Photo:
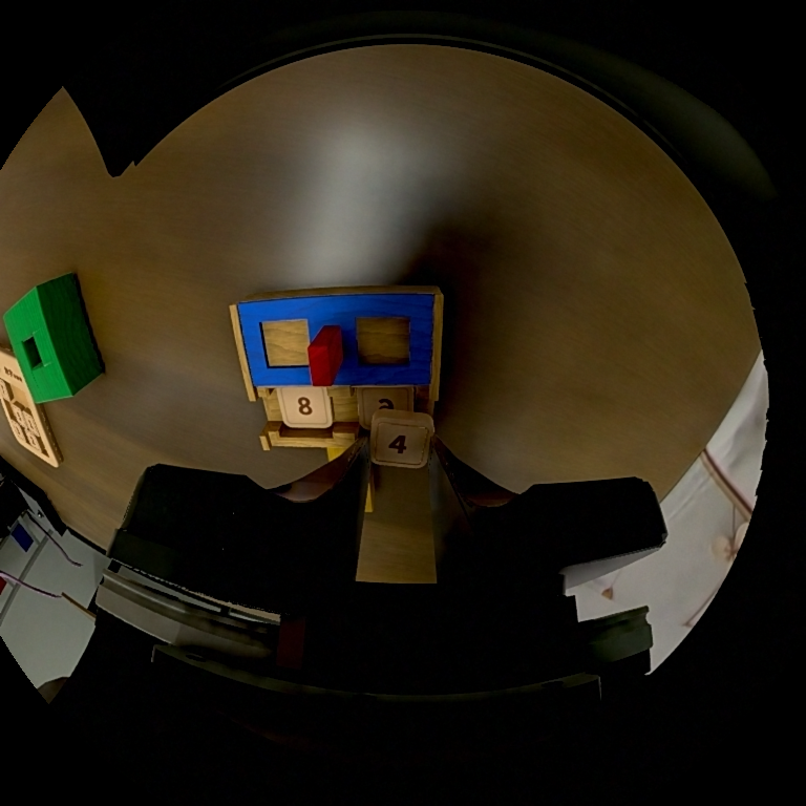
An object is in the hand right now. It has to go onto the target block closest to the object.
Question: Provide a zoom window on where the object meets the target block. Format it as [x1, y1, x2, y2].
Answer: [310, 310, 480, 480]
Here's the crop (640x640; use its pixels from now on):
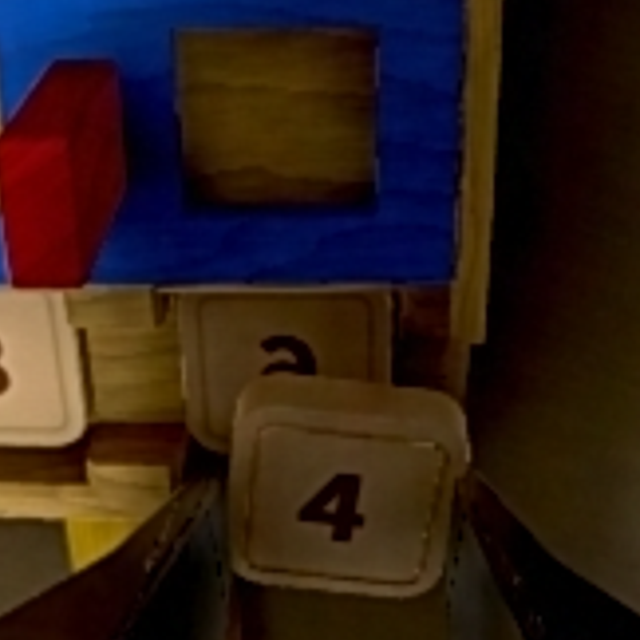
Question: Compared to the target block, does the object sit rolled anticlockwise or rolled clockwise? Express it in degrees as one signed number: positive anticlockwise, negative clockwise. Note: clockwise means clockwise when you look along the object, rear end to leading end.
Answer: -8
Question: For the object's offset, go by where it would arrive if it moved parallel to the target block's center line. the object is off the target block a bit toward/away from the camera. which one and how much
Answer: away, 6.8 mm
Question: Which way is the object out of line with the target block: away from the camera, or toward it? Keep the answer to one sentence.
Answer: It is out of line away from the camera.
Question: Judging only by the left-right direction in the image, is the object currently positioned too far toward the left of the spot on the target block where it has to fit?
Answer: No
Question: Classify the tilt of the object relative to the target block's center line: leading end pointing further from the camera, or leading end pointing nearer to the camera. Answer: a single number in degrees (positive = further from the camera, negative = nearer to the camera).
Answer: 0
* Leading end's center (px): (342, 471)
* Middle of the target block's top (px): (286, 370)
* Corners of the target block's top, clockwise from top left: (171, 275), (395, 274), (391, 456), (187, 456)
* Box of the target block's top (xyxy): [171, 274, 395, 456]
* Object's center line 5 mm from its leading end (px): (342, 495)
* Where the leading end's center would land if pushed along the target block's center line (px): (343, 415)
